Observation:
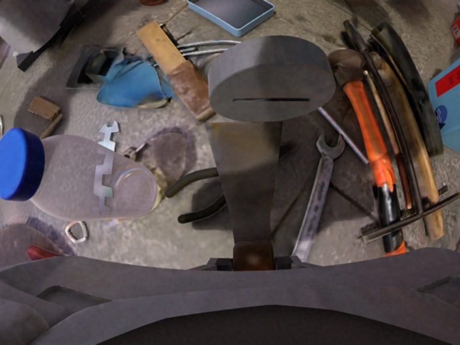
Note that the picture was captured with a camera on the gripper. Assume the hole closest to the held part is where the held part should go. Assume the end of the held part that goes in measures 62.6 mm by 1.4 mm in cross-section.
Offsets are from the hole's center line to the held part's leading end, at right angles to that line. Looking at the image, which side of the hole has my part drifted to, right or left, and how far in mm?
Left, 26.1 mm

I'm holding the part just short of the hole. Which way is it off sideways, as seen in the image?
Left.

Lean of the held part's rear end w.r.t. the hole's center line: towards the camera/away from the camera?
Towards

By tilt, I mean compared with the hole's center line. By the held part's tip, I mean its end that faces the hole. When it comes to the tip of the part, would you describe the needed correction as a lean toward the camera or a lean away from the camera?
Toward

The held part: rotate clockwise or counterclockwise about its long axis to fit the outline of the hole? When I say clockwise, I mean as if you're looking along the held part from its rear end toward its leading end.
Clockwise

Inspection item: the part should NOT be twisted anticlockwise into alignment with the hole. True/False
True

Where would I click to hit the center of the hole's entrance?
[273, 99]

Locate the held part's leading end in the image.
[243, 121]

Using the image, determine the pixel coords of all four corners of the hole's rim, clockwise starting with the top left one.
[233, 98], [311, 98], [309, 101], [232, 102]

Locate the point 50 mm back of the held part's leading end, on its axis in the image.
[248, 180]

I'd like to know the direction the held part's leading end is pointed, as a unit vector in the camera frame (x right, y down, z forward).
[-0.04, -0.91, 0.42]

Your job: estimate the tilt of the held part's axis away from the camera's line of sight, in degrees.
53°

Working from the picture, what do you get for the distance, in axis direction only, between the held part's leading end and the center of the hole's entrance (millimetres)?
17.5 mm

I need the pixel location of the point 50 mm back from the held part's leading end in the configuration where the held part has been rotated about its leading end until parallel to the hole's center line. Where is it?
[250, 184]

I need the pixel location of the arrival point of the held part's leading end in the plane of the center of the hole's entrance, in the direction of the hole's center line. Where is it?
[241, 102]
